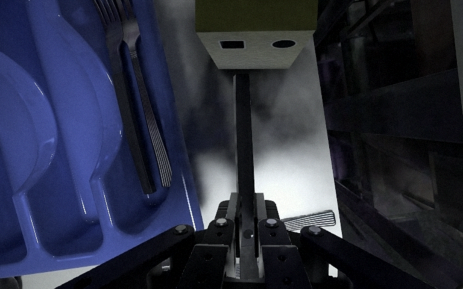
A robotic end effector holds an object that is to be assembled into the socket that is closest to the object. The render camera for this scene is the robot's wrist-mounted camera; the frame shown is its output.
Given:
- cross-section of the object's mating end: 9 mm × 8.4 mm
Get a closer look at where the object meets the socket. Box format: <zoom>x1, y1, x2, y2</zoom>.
<zoom>180, 0, 300, 120</zoom>
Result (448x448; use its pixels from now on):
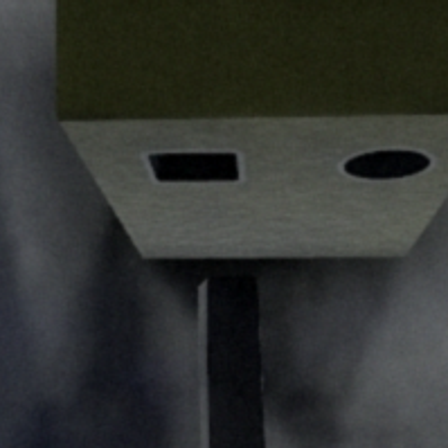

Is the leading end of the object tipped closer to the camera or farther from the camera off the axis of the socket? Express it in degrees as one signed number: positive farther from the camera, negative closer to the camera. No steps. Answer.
-2

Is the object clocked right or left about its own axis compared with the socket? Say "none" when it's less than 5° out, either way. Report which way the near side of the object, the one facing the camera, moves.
right

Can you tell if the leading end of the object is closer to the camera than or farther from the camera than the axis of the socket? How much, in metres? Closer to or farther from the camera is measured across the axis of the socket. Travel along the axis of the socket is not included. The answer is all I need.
0.0002 m closer

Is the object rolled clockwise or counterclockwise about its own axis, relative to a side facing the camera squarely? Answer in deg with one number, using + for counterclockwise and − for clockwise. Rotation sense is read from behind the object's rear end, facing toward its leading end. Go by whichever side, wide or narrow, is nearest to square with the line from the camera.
-13
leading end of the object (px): (227, 280)
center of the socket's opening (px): (194, 167)
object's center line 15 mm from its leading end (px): (231, 373)
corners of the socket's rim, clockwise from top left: (146, 153), (236, 151), (239, 181), (157, 182)
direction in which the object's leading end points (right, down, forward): [-0.05, -0.99, -0.14]
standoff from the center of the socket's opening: 0.0177 m
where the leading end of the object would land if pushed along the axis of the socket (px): (230, 167)
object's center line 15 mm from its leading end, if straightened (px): (225, 373)
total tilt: 4°
